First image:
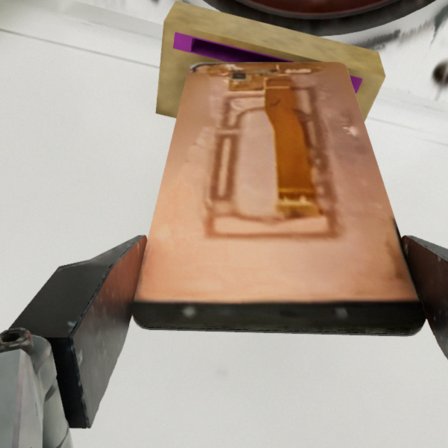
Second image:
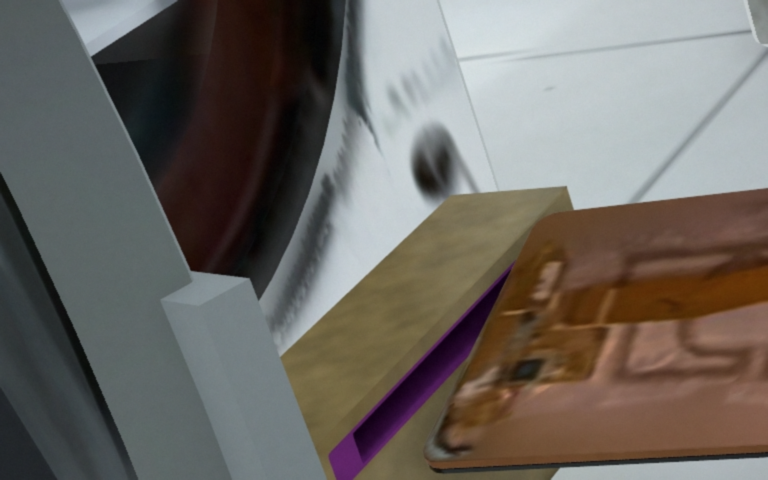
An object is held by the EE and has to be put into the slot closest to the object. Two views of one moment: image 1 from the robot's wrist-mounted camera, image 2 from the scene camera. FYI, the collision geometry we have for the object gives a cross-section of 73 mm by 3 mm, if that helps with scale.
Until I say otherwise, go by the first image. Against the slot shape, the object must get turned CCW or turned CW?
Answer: CW
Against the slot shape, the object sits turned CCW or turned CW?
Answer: CCW
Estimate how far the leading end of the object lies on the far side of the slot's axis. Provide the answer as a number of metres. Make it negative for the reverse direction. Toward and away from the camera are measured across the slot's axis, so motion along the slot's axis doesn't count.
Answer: -0.0026
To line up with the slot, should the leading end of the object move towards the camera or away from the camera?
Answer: Away
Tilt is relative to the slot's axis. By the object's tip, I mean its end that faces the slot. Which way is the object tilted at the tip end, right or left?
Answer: Left
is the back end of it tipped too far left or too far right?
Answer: right
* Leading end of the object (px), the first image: (266, 65)
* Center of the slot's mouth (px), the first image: (268, 63)
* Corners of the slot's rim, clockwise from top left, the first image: (192, 37), (345, 75), (340, 88), (190, 51)
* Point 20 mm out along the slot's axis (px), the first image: (265, 82)
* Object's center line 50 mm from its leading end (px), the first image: (268, 119)
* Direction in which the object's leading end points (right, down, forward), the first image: [0.05, -0.72, 0.69]
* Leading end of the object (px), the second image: (482, 337)
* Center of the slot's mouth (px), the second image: (454, 347)
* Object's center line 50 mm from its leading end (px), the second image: (720, 317)
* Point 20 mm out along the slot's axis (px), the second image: (541, 344)
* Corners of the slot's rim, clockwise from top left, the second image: (535, 243), (544, 270), (363, 464), (352, 434)
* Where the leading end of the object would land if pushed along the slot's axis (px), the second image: (448, 338)
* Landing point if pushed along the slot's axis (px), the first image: (267, 58)
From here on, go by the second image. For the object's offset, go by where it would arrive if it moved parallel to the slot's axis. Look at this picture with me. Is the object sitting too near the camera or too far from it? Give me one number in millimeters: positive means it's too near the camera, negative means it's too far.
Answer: +2.0 mm
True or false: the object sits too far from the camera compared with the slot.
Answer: False
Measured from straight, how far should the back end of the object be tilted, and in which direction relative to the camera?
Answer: 3.0°, toward the camera
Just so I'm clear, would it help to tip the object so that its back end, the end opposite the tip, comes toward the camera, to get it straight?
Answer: Yes
